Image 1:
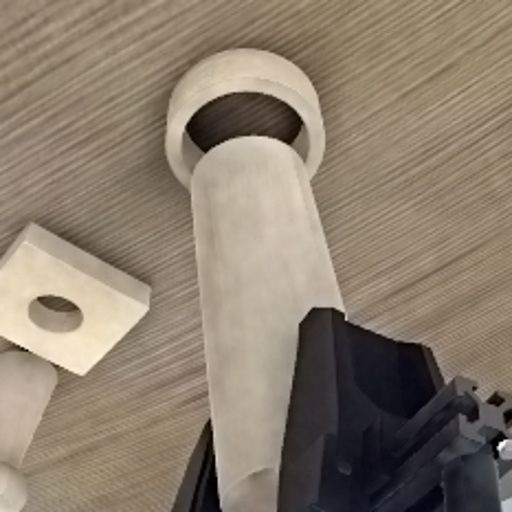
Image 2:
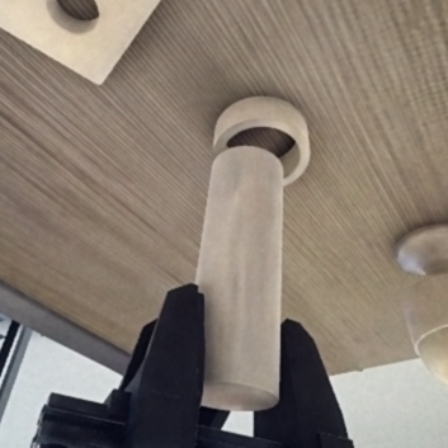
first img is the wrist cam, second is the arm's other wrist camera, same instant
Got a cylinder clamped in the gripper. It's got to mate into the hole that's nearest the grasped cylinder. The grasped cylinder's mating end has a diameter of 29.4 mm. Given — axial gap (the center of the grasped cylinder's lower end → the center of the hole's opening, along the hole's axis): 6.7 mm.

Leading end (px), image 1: (248, 180)
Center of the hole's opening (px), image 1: (245, 147)
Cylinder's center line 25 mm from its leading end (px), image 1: (260, 249)
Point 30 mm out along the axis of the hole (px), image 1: (248, 222)
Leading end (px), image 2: (247, 169)
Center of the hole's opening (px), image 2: (261, 157)
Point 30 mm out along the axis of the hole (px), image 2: (262, 211)
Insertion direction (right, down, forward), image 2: [0.04, -0.73, 0.68]
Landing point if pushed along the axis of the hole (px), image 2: (247, 158)
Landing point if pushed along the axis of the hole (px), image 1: (247, 165)

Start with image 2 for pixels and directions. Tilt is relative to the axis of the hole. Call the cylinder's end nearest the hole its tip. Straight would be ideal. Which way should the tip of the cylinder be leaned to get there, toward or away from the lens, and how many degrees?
Away from the lens, 5°

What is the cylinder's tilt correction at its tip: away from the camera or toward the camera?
The tip needs 5° away from the camera.

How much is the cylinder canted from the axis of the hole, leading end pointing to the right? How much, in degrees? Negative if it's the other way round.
3
